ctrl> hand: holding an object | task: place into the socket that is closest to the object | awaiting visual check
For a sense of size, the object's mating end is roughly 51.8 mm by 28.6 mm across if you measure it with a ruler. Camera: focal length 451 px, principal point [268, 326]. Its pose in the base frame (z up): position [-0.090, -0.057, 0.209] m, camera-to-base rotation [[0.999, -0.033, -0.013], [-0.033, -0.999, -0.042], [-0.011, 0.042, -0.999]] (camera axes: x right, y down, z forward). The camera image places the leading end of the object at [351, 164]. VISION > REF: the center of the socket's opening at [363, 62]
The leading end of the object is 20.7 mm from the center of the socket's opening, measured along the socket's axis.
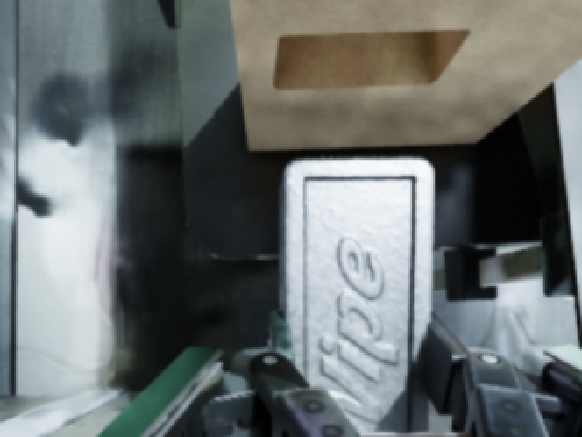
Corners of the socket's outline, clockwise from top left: [274, 35], [475, 28], [434, 84], [273, 90]
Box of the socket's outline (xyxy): [273, 28, 475, 90]
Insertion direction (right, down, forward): [-0.03, -1.00, -0.04]
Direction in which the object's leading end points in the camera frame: [-0.01, -1.00, -0.07]
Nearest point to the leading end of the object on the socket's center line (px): [364, 134]
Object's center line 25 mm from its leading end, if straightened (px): [353, 235]
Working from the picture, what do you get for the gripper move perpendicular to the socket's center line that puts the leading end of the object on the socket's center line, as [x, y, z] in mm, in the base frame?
[-0.9, 0.0, 28.7]
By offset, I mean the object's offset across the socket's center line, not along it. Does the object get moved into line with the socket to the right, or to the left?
right
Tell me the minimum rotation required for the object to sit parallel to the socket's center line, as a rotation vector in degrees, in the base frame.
[-2, 0, 2]
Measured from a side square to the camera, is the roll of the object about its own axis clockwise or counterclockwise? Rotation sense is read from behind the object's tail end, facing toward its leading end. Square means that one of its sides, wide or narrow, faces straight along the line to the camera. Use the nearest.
Clockwise
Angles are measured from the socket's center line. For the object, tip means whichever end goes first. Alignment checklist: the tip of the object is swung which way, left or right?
right
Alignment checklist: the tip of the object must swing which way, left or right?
left
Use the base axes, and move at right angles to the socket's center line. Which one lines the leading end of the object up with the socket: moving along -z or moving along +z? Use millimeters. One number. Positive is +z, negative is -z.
+28.7
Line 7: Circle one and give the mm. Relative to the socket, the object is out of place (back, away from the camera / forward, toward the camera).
Back, away from the camera, 28.3 mm
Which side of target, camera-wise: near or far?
Far.
